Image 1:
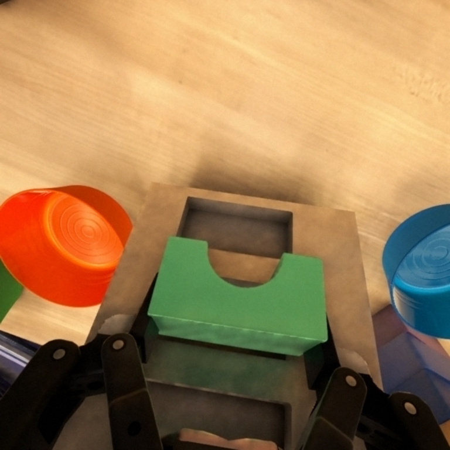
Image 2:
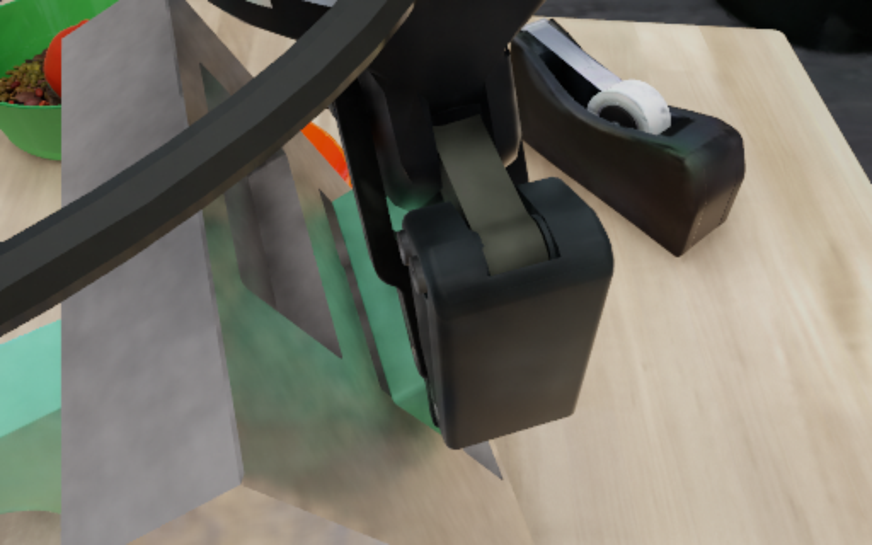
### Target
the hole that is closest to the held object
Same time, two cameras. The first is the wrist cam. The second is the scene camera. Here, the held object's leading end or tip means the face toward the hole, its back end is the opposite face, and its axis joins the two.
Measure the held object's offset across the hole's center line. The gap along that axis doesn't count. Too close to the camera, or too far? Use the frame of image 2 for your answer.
Too close.
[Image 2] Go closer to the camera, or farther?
Farther.
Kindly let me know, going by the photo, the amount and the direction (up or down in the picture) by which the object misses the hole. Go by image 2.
Down, 5.0 mm
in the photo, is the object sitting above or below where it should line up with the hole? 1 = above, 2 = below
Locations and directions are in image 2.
2
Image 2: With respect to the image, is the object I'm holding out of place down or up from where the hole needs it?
down
